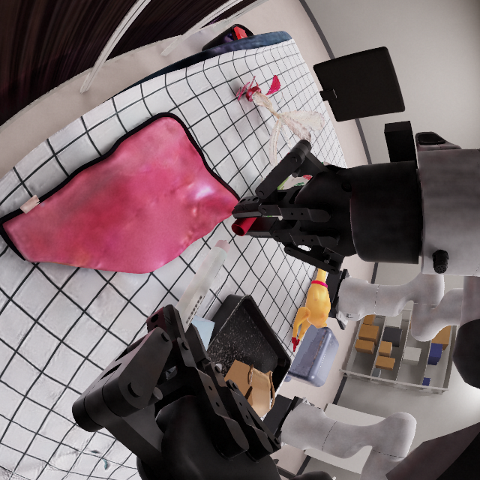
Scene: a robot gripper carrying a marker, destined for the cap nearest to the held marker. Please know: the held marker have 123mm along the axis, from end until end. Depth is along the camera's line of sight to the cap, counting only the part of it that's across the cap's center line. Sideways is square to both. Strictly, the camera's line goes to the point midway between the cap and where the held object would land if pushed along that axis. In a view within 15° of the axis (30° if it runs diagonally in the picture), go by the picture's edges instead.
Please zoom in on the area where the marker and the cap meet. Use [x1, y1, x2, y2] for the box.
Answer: [190, 190, 300, 300]
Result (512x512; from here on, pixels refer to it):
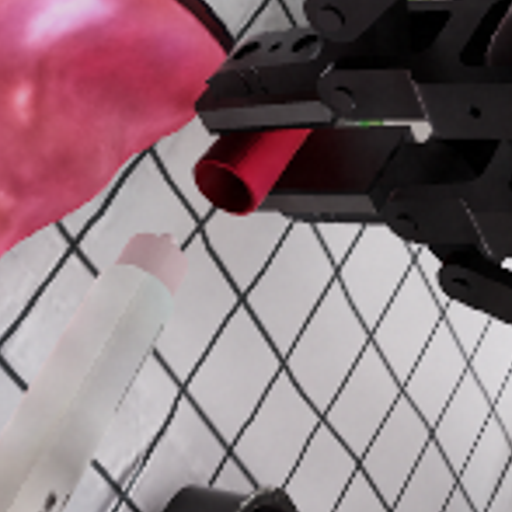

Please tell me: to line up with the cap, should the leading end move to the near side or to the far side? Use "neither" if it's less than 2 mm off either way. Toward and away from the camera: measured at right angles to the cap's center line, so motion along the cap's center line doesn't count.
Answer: Far side

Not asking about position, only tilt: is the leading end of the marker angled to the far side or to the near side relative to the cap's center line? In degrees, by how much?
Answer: Far side, 9 degrees

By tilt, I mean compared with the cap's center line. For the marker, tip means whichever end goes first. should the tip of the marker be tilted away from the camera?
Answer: no

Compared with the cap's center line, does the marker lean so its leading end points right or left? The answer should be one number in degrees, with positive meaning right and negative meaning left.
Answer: -6

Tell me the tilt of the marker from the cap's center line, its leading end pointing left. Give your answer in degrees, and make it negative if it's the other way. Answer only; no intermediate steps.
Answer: 6

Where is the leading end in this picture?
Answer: [170, 235]

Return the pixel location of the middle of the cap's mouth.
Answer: [223, 188]

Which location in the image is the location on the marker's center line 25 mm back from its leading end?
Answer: [114, 331]

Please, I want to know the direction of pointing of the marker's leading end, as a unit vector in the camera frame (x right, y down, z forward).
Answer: [0.36, -0.67, 0.65]

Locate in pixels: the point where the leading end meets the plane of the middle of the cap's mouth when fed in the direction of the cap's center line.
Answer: [243, 143]
